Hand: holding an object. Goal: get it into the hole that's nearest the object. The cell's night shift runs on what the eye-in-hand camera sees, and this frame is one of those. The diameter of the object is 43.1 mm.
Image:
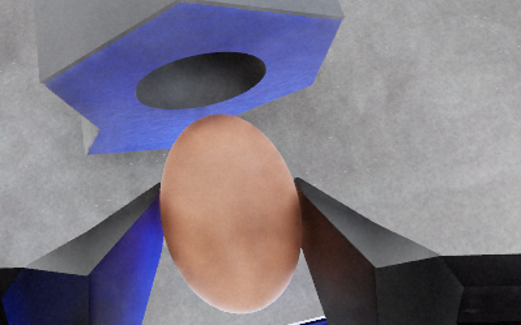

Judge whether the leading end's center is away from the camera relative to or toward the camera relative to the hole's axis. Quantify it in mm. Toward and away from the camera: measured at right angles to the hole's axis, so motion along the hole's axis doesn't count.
7.4 mm toward
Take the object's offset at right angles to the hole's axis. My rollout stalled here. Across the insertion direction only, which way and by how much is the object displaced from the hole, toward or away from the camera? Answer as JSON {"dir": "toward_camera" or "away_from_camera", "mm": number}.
{"dir": "toward_camera", "mm": 7.4}
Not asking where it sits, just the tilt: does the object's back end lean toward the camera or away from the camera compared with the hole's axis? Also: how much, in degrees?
2.3° toward
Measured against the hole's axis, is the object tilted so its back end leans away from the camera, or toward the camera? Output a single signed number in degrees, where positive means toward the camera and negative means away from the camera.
2.3
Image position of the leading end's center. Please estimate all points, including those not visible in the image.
(210, 117)
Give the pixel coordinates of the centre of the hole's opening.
(201, 84)
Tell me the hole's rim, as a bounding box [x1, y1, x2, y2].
[134, 52, 266, 109]
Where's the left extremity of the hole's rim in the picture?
(136, 98)
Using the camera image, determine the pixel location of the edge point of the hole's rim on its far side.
(206, 106)
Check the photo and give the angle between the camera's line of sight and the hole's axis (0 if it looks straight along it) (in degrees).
67.6
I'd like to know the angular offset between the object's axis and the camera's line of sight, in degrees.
70.2
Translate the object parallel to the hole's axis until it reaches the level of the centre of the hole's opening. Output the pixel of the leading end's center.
(202, 76)
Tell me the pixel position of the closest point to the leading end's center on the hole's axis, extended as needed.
(209, 123)
